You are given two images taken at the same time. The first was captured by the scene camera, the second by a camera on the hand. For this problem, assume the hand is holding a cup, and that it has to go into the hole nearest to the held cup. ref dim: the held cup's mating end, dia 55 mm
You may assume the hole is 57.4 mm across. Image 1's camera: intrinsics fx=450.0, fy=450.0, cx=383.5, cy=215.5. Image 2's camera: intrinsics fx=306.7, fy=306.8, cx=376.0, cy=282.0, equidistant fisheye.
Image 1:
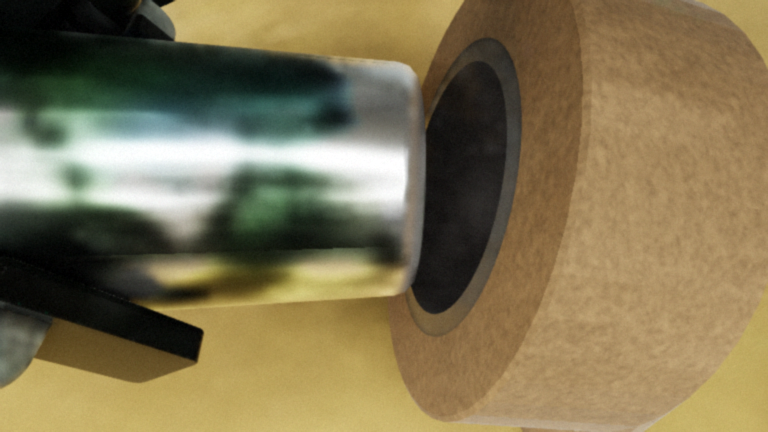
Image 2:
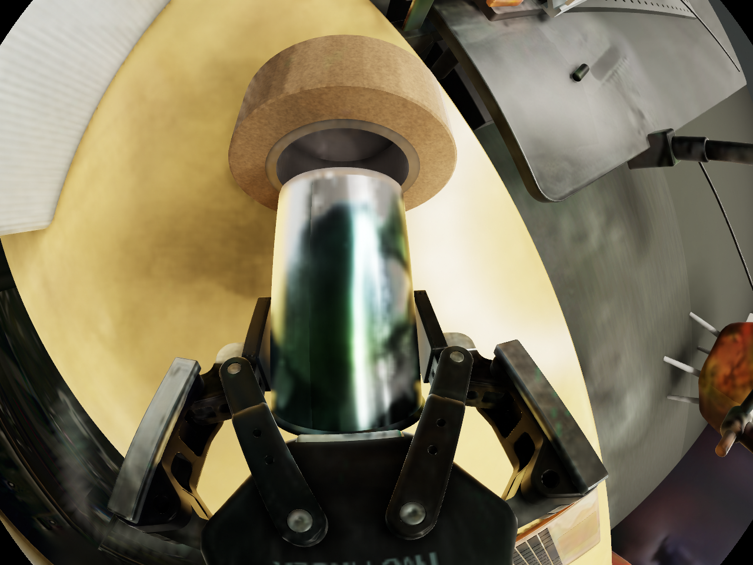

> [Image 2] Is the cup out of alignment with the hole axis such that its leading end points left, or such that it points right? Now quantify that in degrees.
0 deg
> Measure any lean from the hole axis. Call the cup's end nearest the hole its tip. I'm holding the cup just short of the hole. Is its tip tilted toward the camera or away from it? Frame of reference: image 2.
Toward the camera.
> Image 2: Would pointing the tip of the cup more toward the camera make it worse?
Yes
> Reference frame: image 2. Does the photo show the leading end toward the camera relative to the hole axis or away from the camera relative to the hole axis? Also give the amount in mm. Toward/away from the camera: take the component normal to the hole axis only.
0.1 mm toward
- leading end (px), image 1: (414, 181)
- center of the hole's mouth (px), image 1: (444, 188)
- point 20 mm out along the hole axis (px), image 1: (360, 172)
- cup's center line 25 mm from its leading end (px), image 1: (304, 179)
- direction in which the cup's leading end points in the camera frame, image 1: [1.00, 0.01, 0.03]
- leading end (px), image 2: (341, 187)
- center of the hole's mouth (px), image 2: (342, 173)
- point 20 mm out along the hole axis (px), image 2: (342, 213)
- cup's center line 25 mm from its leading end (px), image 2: (341, 245)
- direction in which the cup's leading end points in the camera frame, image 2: [-0.02, -1.00, 0.03]
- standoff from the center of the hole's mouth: 7.2 mm
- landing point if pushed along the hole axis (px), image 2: (341, 173)
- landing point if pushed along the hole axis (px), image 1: (444, 186)
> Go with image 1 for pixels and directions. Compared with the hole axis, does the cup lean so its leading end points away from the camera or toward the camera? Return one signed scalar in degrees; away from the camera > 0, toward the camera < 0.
-10
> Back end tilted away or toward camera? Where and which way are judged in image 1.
away
